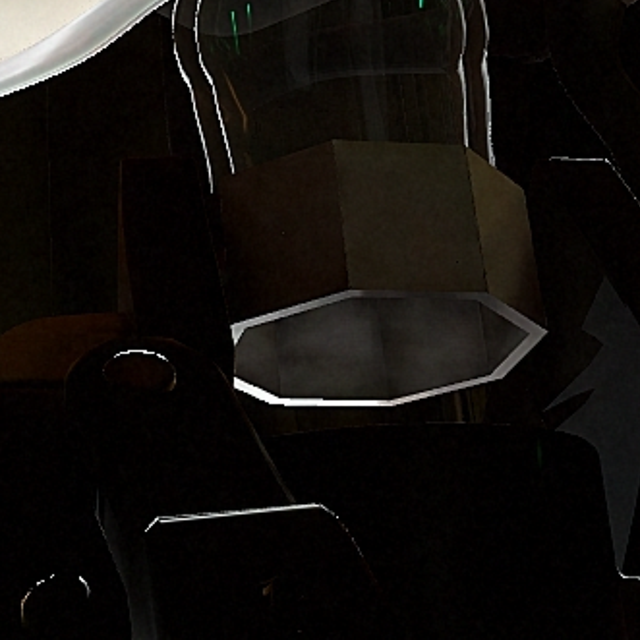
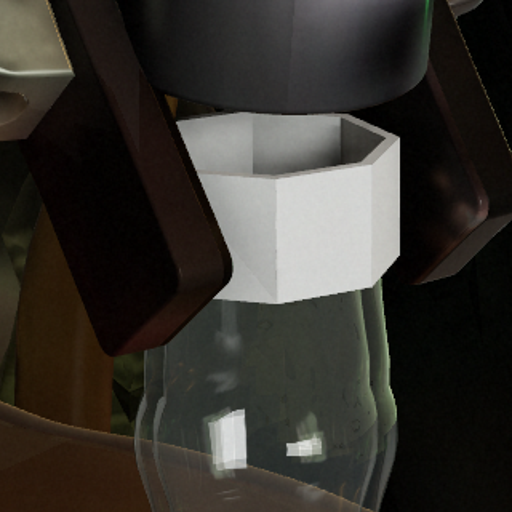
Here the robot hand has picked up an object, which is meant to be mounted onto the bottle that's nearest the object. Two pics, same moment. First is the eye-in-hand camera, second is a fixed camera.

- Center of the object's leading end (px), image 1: (388, 457)
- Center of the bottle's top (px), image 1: (373, 352)
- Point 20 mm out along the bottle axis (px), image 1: (400, 580)
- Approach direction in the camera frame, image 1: [-0.03, -0.87, 0.49]
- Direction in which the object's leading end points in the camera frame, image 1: [-0.02, -0.93, 0.37]
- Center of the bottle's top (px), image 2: (262, 141)
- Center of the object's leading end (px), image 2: (268, 58)
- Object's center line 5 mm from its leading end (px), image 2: (270, 15)
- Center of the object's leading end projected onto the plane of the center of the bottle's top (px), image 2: (269, 142)
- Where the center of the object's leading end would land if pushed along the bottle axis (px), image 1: (376, 354)
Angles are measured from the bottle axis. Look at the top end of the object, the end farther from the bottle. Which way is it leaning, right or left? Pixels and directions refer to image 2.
Right
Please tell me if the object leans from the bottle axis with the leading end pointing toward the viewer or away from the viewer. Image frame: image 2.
Away
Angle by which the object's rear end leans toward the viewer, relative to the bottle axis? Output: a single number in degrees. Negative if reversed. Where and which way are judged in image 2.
6
